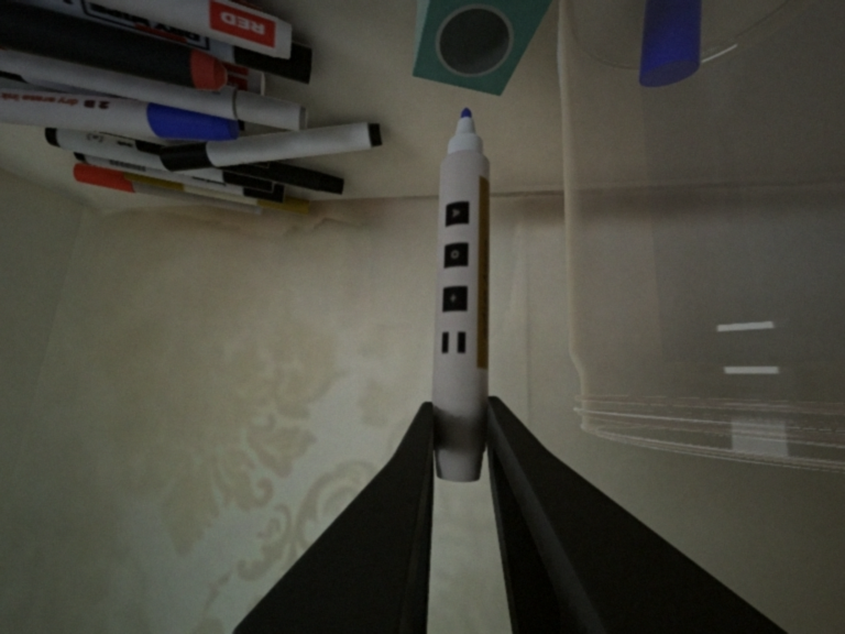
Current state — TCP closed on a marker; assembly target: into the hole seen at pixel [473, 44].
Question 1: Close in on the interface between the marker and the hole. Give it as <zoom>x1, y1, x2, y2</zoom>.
<zoom>310, 0, 620, 310</zoom>
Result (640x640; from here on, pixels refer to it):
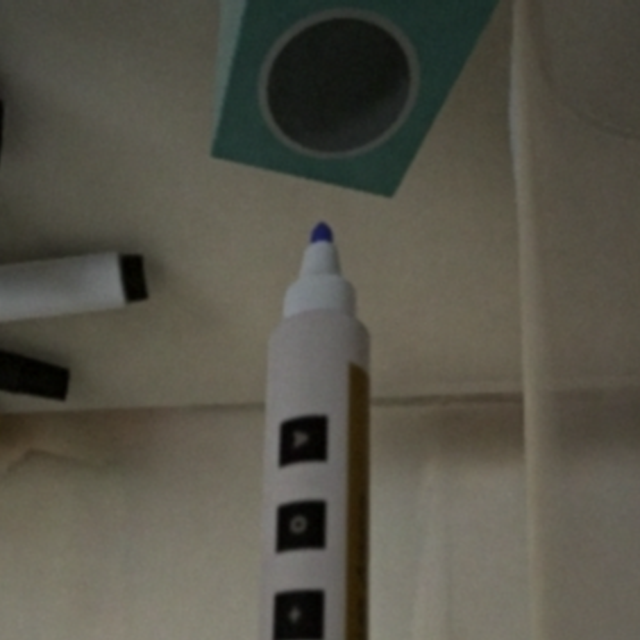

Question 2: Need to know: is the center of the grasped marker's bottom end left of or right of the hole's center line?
Left

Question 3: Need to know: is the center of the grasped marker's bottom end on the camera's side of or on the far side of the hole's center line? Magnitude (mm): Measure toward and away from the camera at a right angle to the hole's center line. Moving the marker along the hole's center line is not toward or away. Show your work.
Leading end at (322, 223), hole at (337, 91)
Gap along the axis ≈ 6.0 mm
Pushed straight in, it lands at (323, 195)
Its miss has a component of 102.8 px away from the camera
Scale that way ≈ 5.24 px/mm
Offset = 102.8 / 5.24 = 19.6 mm
Answer: 19.6 mm to the far side

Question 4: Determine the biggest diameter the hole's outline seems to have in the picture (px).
147

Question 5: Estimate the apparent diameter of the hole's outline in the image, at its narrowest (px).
131

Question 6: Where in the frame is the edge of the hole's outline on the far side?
(335, 152)

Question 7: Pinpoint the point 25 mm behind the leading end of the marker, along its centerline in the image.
(319, 350)

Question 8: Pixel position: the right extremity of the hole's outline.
(410, 87)

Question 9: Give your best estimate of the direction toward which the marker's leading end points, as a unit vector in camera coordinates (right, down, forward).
[0.04, -0.98, 0.21]
